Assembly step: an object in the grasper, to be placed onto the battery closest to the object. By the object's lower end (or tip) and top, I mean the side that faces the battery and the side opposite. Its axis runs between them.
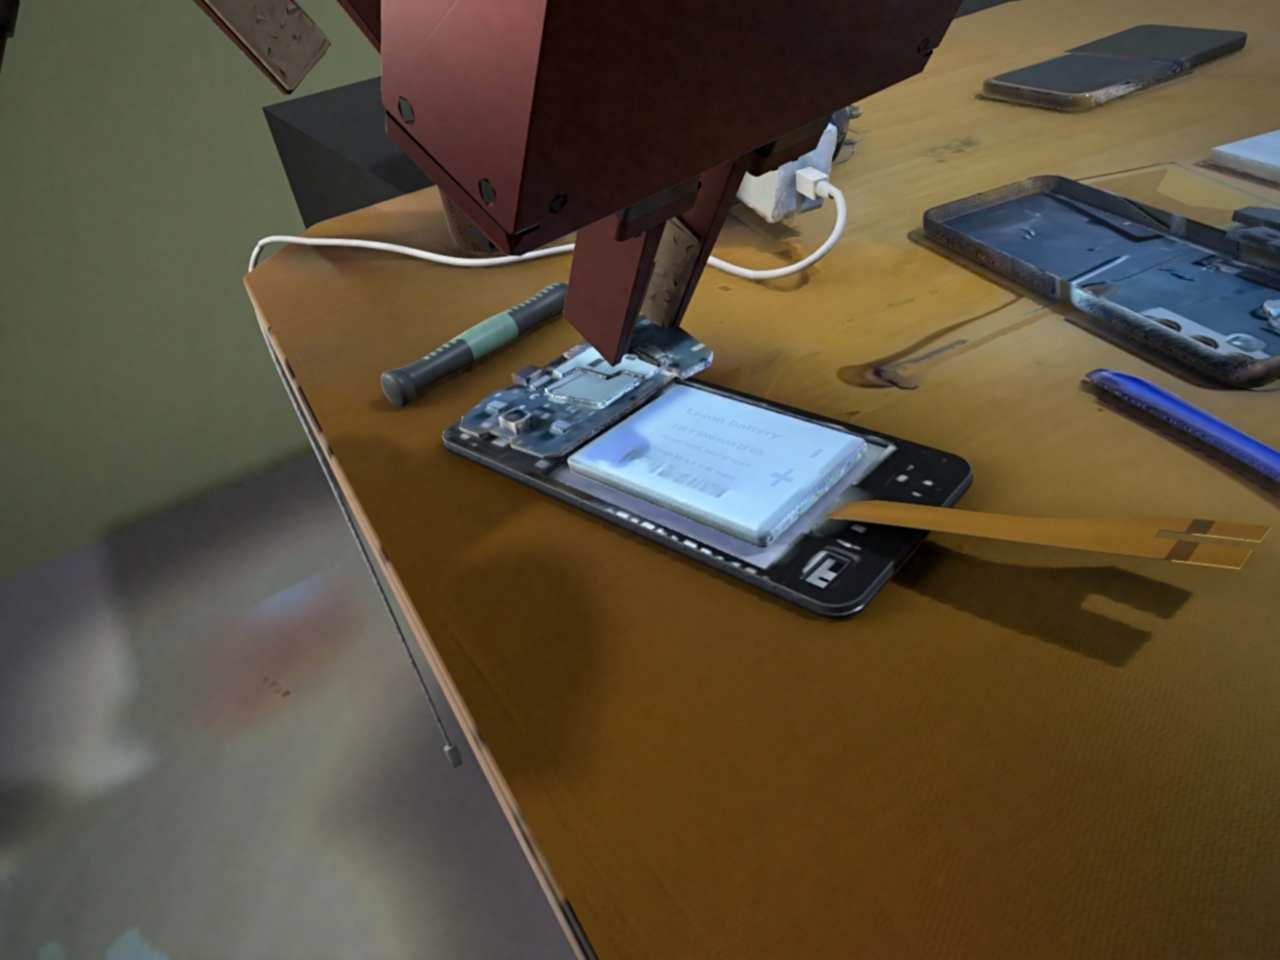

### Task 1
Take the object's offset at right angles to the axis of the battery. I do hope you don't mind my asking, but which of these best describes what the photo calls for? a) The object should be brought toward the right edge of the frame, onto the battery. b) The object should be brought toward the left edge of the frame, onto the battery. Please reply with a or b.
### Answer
a
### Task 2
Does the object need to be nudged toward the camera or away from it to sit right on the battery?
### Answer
Toward it
